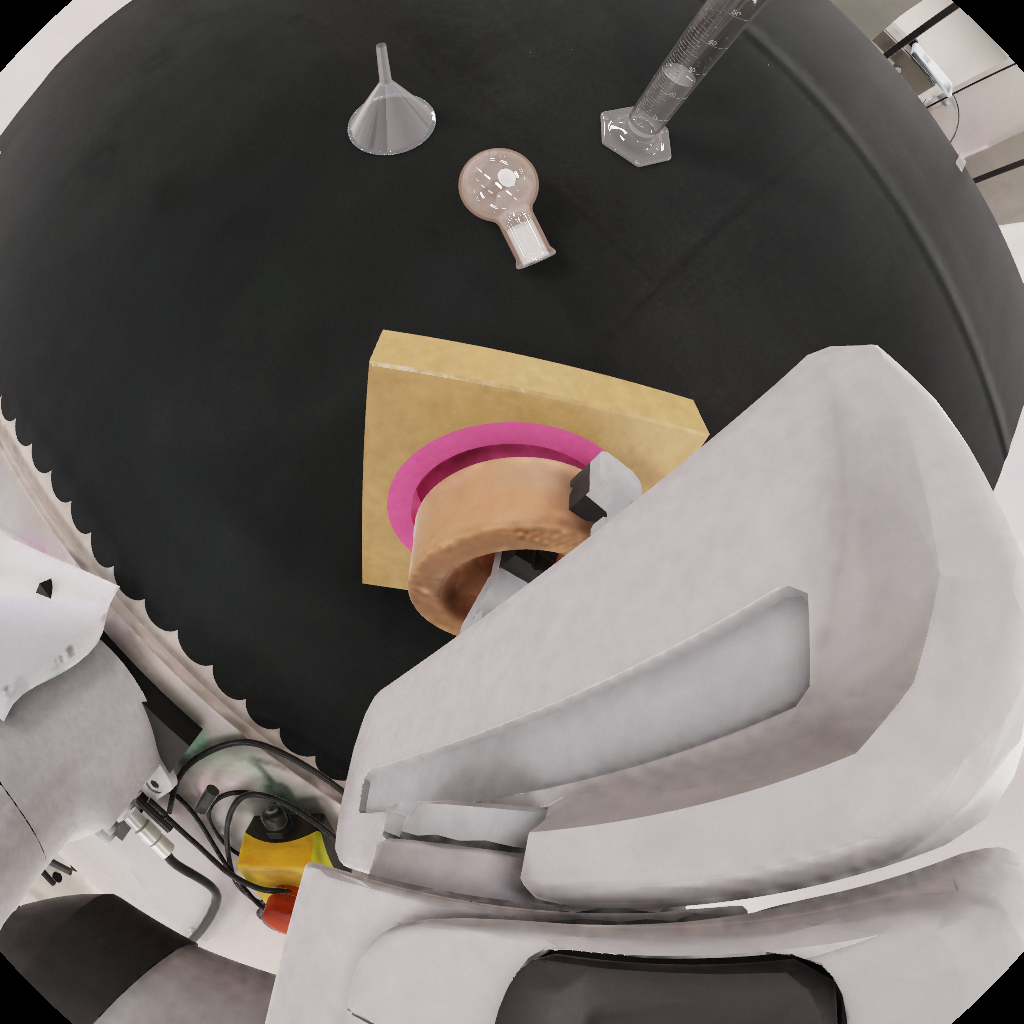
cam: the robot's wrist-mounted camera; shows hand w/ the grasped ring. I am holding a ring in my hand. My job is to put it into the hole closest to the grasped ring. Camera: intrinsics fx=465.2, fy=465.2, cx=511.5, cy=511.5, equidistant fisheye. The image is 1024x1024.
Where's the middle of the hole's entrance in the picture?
[510, 518]
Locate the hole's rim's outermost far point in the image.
[512, 572]
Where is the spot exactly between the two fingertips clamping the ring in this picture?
[564, 508]
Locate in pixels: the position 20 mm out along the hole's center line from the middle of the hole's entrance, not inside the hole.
[510, 557]
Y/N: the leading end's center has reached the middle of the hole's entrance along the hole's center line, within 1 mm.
No
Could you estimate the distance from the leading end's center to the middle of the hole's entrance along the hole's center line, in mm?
16.7 mm
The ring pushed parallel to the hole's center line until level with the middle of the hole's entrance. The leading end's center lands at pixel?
[517, 499]
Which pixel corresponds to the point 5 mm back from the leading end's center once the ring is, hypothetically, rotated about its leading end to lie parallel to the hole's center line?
[519, 542]
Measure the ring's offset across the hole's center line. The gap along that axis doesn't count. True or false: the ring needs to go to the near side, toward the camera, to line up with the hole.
False
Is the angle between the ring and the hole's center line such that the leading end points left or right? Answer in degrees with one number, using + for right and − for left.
0
